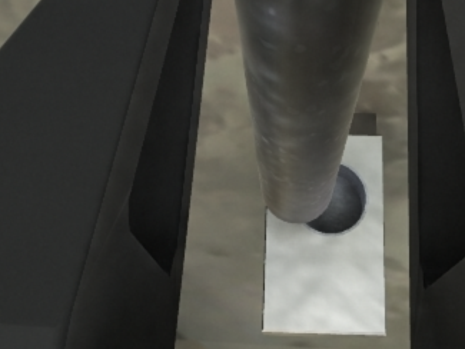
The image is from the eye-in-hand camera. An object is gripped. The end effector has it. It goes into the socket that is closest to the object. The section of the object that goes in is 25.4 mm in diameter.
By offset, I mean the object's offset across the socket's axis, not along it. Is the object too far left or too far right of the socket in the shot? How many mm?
Left, 12 mm
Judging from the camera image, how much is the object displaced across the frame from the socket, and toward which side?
12 mm toward the left
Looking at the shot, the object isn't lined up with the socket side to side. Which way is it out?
Left
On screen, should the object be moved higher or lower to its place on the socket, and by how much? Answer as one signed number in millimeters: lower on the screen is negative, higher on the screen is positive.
-1 mm
